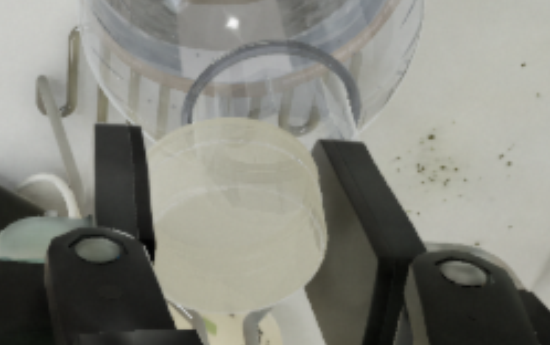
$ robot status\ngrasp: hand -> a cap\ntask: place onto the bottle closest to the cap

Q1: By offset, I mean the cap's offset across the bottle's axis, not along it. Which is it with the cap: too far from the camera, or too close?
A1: Too close to the camera, 2.6 mm.
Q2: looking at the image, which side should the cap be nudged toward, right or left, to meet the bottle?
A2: right
